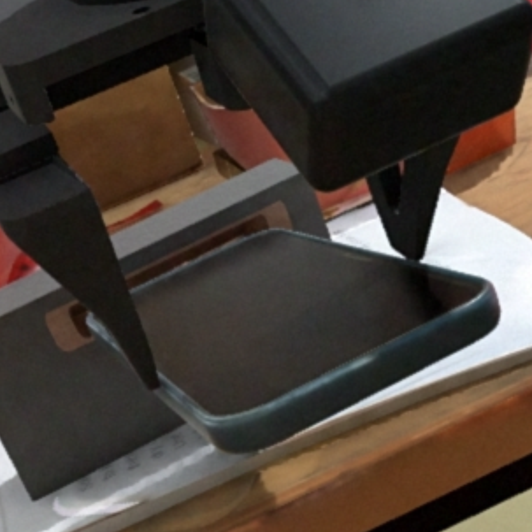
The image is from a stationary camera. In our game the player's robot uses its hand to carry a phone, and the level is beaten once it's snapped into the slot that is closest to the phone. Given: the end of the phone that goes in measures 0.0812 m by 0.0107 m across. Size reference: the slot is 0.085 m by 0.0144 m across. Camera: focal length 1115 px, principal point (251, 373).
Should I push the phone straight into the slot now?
No. Swing the phone's tail end 5.1 degrees down in the image, pivoting on its leading end. Then guide it straight in.
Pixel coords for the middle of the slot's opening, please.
(174, 276)
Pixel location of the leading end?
(181, 280)
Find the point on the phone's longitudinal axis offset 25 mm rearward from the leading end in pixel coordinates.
(200, 289)
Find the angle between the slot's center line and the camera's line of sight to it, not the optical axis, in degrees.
21.3
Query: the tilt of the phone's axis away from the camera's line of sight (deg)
17.3
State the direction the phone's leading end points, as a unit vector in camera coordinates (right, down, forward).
[-0.33, -0.20, 0.92]
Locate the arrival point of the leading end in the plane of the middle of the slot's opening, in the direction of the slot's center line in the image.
(174, 275)
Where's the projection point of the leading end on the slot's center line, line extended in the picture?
(181, 281)
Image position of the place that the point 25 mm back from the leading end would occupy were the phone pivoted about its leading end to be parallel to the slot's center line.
(202, 295)
